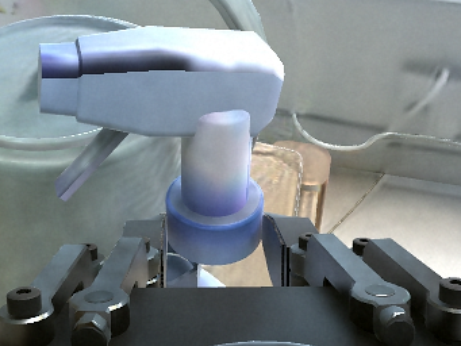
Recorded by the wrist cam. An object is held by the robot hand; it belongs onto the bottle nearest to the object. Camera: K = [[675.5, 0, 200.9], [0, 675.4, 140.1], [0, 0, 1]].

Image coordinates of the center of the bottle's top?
[163, 254]
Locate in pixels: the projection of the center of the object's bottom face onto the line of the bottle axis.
[162, 235]
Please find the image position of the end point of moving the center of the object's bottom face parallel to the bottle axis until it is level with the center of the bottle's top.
[213, 250]
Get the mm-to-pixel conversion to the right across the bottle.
2.9
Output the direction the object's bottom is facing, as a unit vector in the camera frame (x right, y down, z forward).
[-0.01, 0.82, 0.57]
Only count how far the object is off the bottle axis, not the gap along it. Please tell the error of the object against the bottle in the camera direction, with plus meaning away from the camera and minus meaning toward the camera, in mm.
+1.6 mm
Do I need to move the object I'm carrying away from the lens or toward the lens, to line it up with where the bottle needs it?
I need to move it toward the lens.
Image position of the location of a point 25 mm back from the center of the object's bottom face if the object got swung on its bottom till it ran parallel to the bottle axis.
[215, 177]
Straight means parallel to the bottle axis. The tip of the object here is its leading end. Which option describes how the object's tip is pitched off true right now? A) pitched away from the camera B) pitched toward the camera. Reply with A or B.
B
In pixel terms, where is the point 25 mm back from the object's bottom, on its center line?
[215, 172]
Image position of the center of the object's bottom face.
[213, 231]
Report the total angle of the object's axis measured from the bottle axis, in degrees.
5 deg
